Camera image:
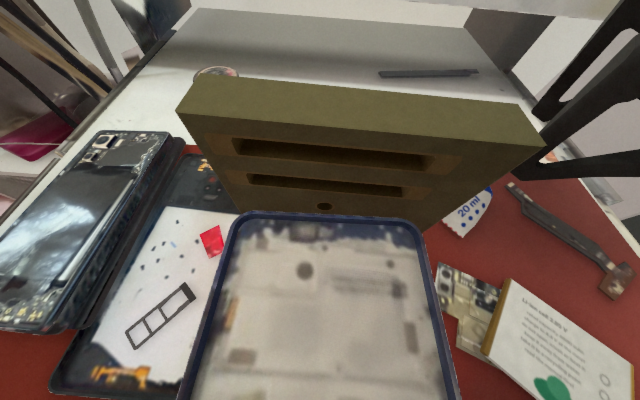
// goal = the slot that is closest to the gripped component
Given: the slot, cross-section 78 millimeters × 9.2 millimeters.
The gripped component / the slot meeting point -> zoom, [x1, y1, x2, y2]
[180, 70, 510, 400]
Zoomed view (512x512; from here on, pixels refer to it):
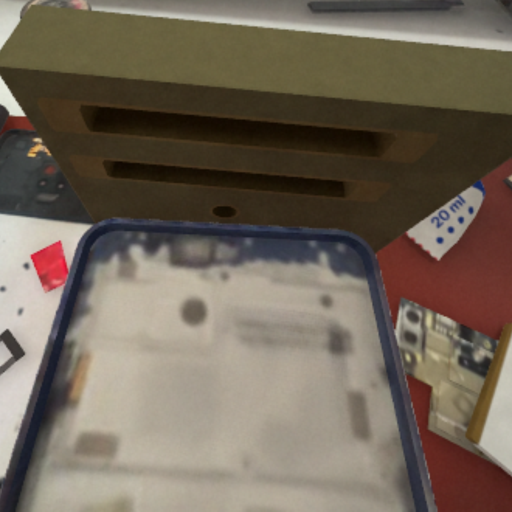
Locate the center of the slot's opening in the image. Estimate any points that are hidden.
(230, 179)
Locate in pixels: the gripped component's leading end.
(227, 227)
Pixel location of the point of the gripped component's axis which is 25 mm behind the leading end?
(224, 323)
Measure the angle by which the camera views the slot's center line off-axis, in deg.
55.5
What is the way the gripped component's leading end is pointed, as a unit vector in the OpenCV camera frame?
[0.05, -0.85, 0.53]
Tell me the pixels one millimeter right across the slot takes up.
3.2
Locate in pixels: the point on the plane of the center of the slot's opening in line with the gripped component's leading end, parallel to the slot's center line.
(230, 175)
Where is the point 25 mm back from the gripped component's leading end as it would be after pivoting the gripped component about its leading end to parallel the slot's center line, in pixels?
(222, 323)
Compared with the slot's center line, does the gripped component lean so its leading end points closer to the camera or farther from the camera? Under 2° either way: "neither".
neither
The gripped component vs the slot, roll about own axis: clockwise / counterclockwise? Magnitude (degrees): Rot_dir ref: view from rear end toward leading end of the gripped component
2.5° counterclockwise
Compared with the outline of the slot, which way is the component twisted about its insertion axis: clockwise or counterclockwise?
It's twisted counterclockwise.
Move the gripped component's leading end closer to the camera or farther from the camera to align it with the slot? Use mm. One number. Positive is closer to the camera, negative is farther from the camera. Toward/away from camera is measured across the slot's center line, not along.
-2.3
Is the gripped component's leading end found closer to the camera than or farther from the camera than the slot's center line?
closer
